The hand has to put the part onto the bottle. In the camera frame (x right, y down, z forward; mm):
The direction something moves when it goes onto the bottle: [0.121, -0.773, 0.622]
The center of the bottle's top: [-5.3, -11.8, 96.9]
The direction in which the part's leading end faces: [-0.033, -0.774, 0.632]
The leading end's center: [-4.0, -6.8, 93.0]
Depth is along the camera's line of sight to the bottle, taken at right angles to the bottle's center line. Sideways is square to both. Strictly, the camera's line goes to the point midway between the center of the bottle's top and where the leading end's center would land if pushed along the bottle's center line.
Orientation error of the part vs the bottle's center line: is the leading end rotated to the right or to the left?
Left
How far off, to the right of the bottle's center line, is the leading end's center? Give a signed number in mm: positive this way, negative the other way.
2.0
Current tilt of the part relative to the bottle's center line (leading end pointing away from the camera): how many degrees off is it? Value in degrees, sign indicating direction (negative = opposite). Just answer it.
2.0
